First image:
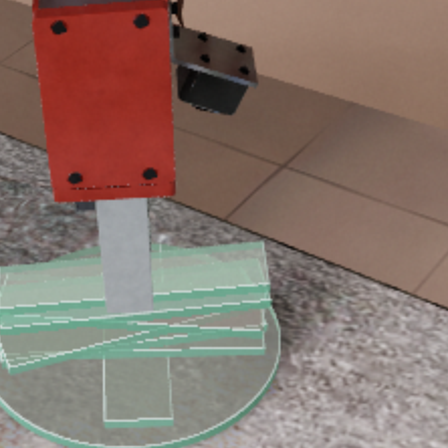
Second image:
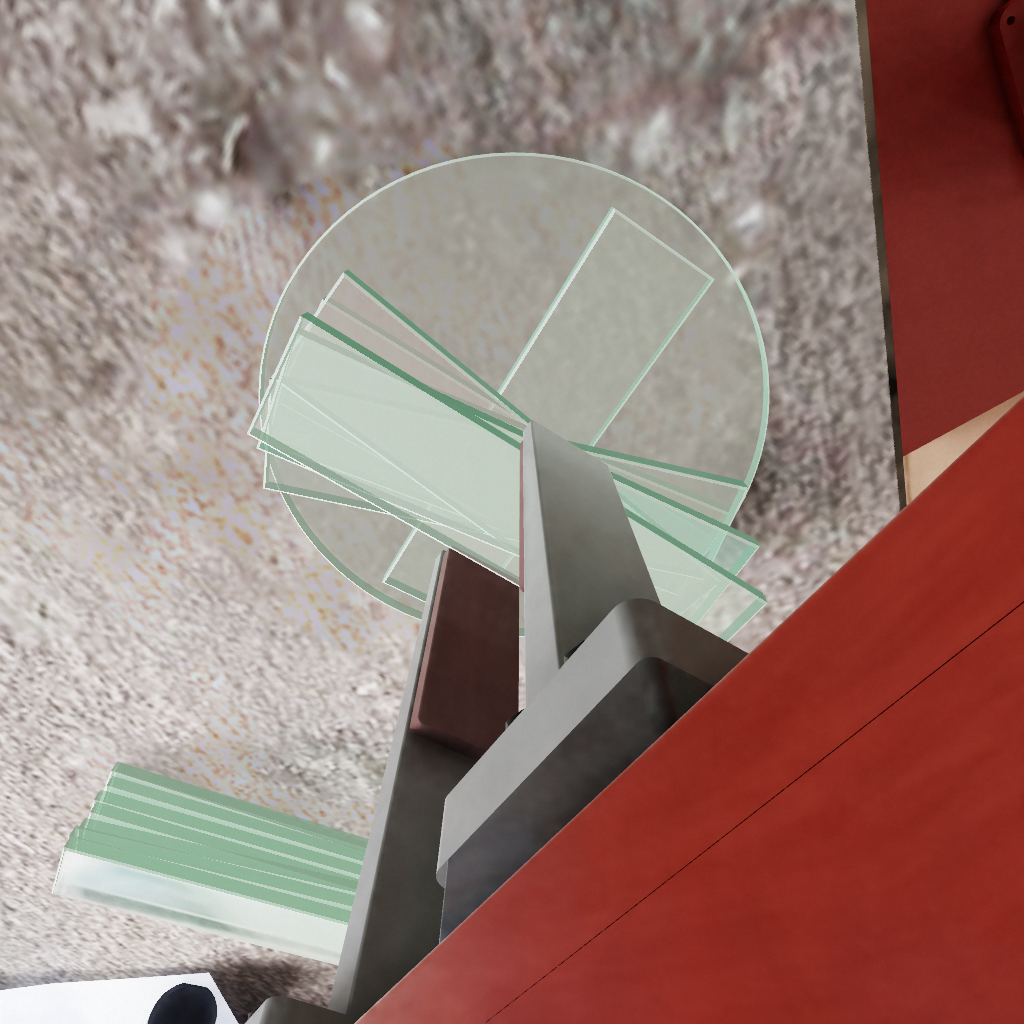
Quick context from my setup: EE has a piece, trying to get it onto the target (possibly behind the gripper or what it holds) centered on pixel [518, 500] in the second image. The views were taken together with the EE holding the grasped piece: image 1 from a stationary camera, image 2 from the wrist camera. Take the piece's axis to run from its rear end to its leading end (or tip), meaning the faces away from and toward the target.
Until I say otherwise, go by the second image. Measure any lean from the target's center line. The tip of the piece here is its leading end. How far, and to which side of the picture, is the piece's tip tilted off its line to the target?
3.6° to the right
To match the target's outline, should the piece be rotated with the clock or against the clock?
against
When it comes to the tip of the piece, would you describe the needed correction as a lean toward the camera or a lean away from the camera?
Toward
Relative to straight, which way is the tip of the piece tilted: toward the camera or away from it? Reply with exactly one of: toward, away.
away
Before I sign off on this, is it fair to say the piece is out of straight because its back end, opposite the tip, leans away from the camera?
No
